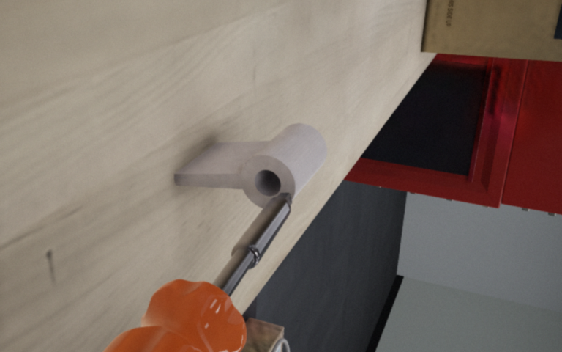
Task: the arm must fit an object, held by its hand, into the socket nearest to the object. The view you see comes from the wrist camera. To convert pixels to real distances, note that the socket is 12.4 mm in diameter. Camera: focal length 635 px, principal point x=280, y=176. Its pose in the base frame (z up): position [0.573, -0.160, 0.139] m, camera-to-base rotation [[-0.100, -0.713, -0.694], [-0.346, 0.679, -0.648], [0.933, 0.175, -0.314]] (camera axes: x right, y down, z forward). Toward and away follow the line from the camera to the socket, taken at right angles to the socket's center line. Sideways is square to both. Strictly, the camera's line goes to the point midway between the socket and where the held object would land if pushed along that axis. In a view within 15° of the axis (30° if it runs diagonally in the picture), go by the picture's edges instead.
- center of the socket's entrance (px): x=267, y=183
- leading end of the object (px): x=288, y=195
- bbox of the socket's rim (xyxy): [254, 169, 280, 196]
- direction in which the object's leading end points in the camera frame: [0.25, -0.31, 0.92]
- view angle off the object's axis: 24.7°
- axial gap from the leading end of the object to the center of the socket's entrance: 4 mm
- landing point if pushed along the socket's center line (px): x=291, y=191
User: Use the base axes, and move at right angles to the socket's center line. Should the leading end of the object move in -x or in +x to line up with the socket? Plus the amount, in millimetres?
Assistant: +x, 2 mm
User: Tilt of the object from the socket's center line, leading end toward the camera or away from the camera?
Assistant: away
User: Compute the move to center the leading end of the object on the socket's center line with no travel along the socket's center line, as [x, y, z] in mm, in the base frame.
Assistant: [1.6, -0.6, -11.2]
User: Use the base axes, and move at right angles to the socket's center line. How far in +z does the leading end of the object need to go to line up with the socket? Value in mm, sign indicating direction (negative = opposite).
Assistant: -11
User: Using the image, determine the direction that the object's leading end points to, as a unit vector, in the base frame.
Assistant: [-0.44, -0.89, -0.11]
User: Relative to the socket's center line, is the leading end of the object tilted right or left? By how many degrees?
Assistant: left, 2.2°
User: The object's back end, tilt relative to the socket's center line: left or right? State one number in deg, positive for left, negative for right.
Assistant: -2.2
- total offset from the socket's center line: 11 mm
